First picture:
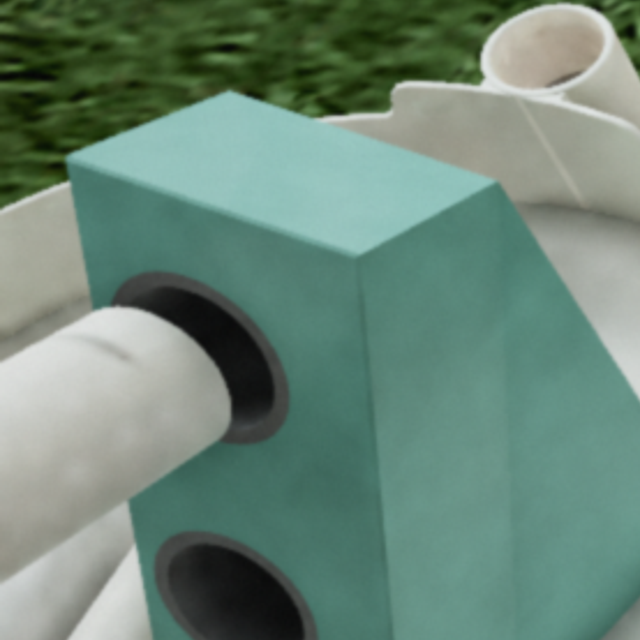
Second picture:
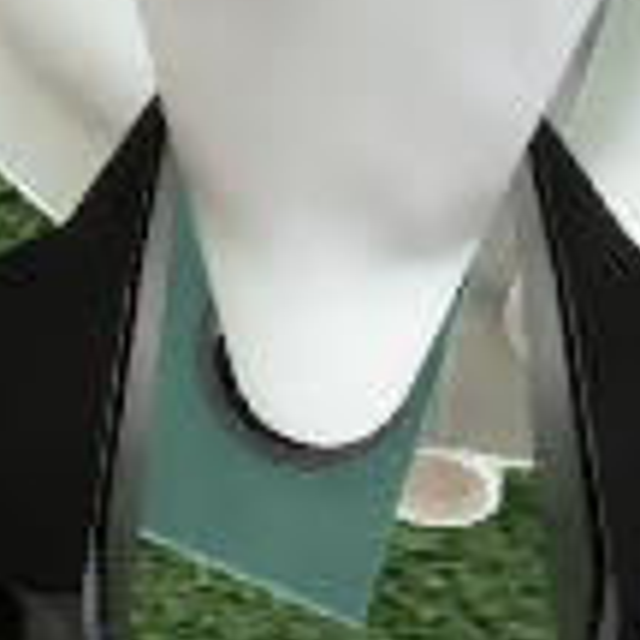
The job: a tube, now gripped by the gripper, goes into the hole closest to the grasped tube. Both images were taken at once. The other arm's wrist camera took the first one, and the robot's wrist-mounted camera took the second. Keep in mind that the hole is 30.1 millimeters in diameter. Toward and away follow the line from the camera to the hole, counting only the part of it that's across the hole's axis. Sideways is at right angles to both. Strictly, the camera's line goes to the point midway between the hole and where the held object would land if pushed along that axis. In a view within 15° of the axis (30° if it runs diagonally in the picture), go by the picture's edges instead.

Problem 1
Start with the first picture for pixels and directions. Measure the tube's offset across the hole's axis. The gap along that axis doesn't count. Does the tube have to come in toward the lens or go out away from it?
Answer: in
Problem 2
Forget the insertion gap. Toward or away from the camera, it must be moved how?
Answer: Toward the camera
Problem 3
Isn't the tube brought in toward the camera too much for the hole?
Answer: No
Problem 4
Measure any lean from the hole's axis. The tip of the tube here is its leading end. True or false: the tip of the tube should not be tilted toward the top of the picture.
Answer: True
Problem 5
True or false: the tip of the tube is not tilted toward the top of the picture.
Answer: False
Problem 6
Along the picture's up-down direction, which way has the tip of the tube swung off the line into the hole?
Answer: Upward
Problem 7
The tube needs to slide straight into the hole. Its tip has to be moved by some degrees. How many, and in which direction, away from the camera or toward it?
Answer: 3 degrees, toward the camera.
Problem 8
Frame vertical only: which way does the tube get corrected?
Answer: Toward the bottom
